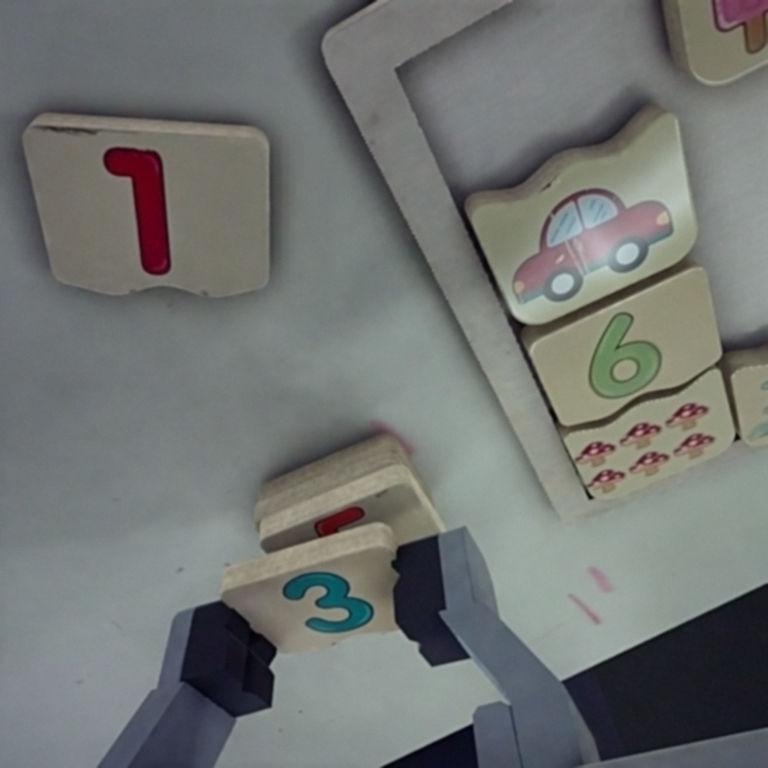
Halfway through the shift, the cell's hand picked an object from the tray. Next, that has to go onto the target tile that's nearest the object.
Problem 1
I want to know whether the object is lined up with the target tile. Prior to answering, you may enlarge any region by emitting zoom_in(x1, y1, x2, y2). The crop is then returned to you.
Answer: zoom_in(140, 358, 550, 768)
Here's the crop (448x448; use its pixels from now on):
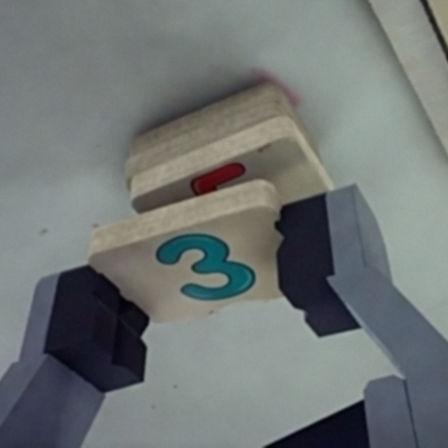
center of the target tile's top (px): [239, 208]
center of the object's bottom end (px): [208, 244]
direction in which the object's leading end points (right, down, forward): [-0.04, -0.64, 0.77]
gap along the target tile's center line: 9.6 mm
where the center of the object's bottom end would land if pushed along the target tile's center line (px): [205, 203]
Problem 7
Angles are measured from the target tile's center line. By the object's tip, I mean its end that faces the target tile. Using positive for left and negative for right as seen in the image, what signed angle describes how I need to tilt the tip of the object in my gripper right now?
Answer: 5°
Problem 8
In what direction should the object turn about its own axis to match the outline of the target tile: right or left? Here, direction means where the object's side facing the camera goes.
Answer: left
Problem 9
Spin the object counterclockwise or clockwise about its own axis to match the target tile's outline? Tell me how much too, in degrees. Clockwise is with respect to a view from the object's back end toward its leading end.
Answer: counterclockwise, 2 degrees
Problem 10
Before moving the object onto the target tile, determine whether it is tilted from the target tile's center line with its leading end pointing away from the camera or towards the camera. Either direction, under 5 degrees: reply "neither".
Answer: neither
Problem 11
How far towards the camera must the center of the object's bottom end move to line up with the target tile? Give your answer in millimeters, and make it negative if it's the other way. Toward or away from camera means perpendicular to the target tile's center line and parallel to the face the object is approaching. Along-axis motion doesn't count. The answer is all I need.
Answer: -2.7
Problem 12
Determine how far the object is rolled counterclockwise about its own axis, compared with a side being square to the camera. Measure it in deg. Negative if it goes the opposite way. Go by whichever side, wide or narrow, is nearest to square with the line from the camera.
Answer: 26
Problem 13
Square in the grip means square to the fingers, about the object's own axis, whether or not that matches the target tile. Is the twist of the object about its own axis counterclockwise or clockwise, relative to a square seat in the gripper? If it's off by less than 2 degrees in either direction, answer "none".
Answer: none
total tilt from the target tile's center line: 5 degrees
